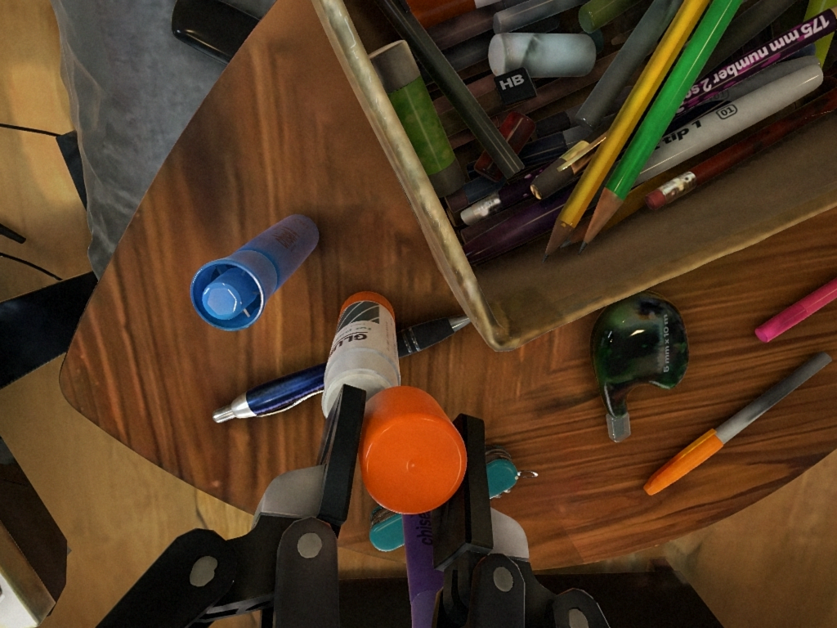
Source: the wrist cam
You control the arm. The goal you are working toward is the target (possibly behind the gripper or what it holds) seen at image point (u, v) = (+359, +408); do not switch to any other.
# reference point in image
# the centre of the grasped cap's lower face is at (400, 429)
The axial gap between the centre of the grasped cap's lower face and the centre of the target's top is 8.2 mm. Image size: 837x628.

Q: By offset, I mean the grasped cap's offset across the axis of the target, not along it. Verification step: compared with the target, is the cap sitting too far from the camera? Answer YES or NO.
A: YES
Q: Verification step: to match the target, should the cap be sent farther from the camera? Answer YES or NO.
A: NO
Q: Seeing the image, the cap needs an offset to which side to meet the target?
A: The left
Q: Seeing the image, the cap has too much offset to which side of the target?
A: The right
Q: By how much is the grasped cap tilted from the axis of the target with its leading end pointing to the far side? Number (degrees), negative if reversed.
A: 9.2
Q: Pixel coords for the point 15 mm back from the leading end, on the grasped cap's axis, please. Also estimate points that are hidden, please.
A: (410, 450)
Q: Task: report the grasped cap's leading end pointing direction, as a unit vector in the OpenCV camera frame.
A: [-0.21, -0.13, 0.97]
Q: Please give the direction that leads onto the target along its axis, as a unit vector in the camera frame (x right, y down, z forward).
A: [-0.09, -0.30, 0.95]
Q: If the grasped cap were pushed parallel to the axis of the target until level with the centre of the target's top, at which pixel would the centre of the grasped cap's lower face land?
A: (399, 415)
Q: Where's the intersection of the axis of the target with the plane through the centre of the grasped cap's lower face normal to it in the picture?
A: (359, 422)
